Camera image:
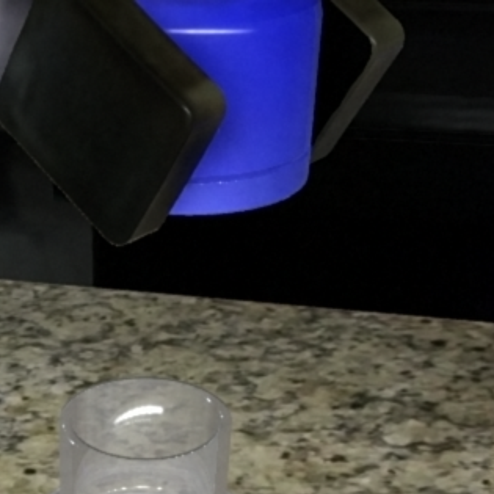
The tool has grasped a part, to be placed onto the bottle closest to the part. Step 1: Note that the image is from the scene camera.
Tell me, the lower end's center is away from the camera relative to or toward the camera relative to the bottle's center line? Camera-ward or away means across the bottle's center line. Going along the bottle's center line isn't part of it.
Away

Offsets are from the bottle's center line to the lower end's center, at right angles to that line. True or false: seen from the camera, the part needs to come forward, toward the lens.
True

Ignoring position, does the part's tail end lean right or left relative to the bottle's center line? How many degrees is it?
0 deg

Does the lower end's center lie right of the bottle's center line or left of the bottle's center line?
Right

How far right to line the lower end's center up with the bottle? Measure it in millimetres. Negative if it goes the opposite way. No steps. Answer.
-5

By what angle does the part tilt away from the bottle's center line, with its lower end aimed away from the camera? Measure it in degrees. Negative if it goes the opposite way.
-2

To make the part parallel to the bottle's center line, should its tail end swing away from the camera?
No
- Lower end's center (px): (189, 175)
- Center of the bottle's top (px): (144, 418)
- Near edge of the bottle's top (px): (141, 465)
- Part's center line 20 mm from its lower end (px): (197, 11)
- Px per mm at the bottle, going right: 6.9
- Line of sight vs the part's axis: 72 deg
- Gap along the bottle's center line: 34 mm
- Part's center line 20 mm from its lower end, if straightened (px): (197, 13)
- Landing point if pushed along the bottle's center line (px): (178, 397)
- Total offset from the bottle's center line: 8 mm
